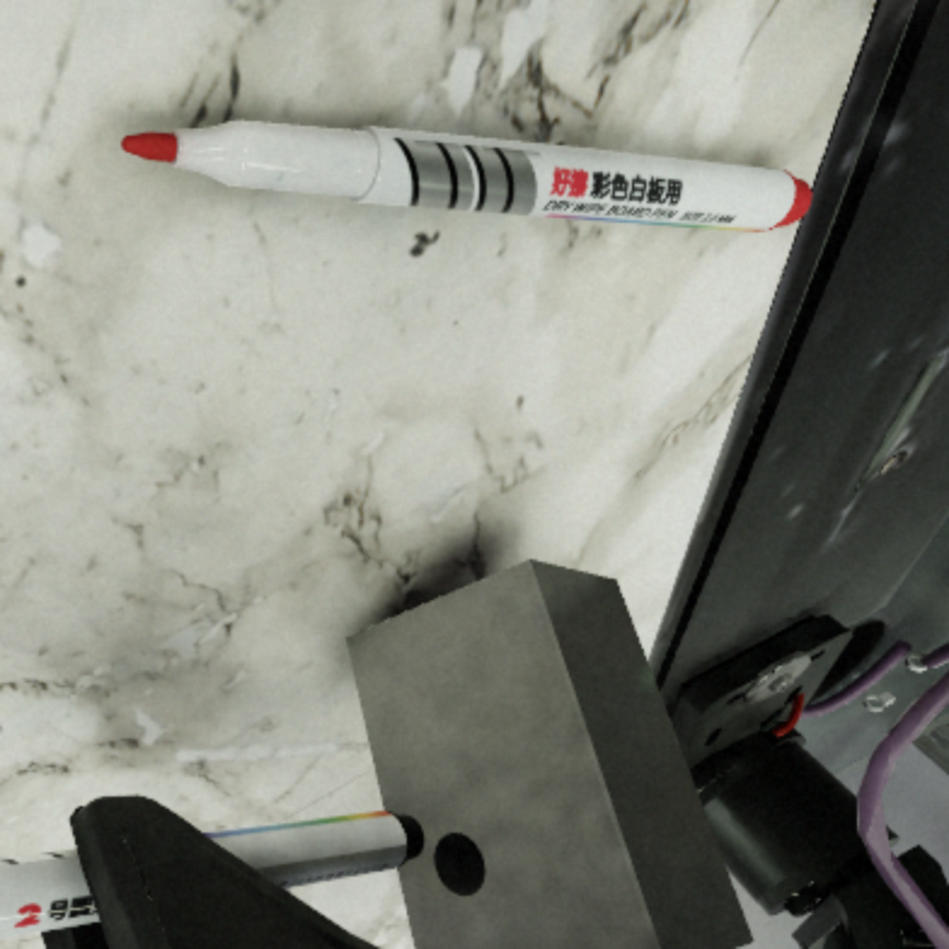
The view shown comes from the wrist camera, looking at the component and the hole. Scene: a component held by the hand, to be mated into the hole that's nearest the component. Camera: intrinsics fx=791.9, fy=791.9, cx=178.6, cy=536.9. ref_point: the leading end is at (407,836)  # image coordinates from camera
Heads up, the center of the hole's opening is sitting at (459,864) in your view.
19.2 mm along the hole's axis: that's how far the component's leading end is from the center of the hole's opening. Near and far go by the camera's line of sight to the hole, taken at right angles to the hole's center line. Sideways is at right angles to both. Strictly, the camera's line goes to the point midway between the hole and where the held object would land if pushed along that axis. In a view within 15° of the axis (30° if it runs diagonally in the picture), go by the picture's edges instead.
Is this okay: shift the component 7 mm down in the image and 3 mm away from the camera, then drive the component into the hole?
Yes. It's already straight, so go ahead.
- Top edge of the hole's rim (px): (451,832)
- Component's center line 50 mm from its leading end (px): (223,864)
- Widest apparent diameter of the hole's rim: 65 px
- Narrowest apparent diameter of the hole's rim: 48 px
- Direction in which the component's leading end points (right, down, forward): [0.80, 0.13, 0.59]
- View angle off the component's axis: 38.3 degrees
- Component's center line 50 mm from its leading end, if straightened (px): (221,856)
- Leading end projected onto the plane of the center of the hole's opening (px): (463,830)
